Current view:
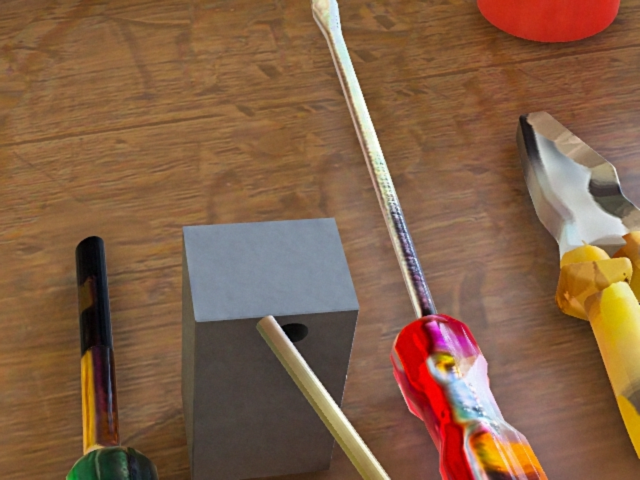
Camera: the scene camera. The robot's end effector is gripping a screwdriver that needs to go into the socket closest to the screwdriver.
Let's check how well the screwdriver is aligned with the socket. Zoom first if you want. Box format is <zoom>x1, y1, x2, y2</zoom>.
<zoom>190, 240, 340, 390</zoom>
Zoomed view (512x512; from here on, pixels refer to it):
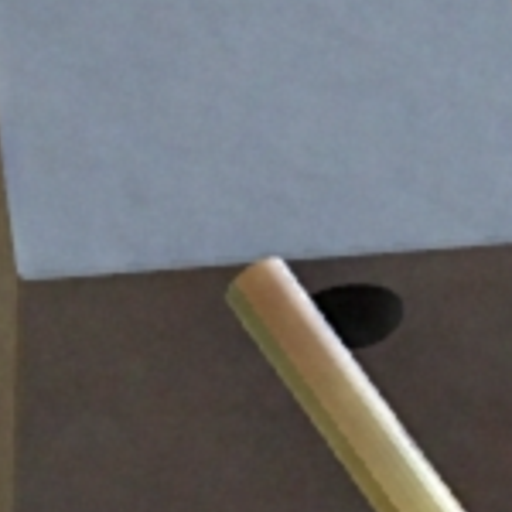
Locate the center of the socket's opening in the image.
(348, 317)
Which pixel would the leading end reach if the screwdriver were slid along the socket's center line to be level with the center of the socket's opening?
(245, 241)
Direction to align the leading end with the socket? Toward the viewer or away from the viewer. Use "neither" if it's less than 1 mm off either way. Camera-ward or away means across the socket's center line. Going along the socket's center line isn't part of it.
away
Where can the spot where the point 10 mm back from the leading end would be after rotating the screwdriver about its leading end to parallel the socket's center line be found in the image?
(275, 394)
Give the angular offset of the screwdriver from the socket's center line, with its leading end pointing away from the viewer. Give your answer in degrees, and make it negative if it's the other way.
-12.5
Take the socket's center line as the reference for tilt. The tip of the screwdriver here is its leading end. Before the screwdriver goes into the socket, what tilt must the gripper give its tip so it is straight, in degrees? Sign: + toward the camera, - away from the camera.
-12.5°
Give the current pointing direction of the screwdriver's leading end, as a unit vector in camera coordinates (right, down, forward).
[-0.51, -0.72, 0.47]
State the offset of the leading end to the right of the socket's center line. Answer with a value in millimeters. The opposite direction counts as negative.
-6
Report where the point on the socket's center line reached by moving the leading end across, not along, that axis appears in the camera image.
(355, 352)
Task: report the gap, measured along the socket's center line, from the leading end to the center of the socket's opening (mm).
3 mm
